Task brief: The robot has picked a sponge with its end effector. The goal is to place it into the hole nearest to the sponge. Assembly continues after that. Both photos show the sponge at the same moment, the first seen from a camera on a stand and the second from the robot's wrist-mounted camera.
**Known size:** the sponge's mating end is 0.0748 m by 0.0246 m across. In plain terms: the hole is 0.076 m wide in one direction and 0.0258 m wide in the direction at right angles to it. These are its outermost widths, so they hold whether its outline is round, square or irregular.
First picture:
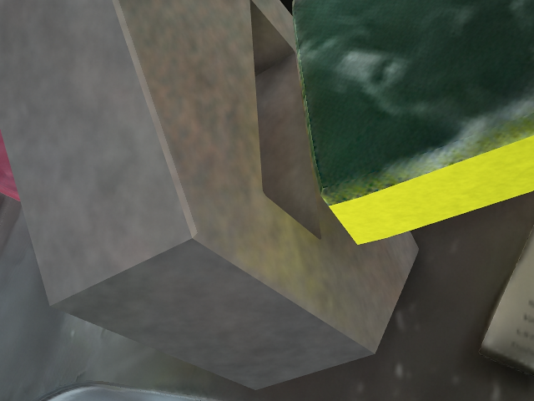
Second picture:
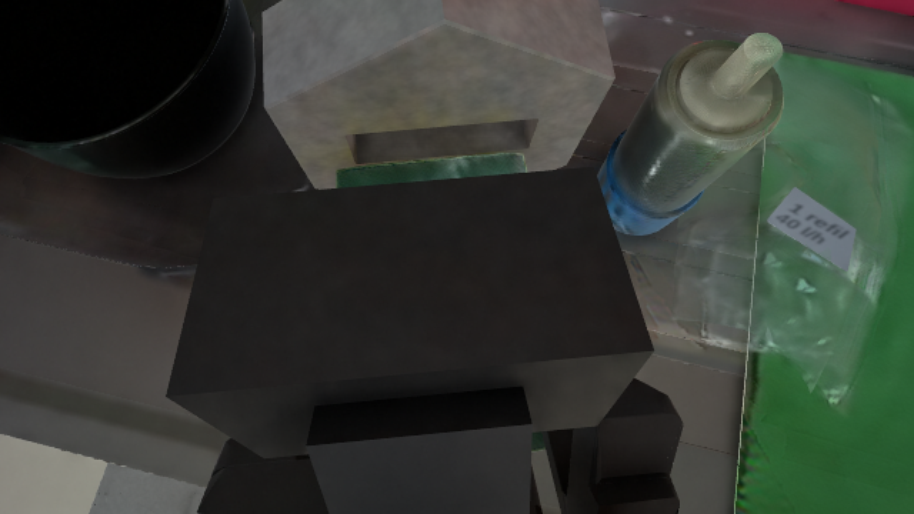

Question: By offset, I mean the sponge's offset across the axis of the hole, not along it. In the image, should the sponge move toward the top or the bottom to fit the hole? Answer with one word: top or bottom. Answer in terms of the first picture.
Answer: top
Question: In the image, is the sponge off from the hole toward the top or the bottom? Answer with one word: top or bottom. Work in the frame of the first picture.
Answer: bottom
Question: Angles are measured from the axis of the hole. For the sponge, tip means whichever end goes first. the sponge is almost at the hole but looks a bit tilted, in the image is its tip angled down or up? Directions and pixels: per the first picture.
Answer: its tip is angled up.
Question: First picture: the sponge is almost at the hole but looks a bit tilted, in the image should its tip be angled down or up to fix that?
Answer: its tip should be angled down.
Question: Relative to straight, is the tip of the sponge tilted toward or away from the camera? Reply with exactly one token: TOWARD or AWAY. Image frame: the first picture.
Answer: TOWARD
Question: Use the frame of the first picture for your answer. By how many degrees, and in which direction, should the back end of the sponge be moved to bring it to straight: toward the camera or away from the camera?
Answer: 5°, toward the camera
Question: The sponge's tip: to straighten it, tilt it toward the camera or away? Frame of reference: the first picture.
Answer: Away, by 5°.
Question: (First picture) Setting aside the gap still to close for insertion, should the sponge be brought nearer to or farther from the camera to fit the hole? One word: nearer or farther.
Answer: farther
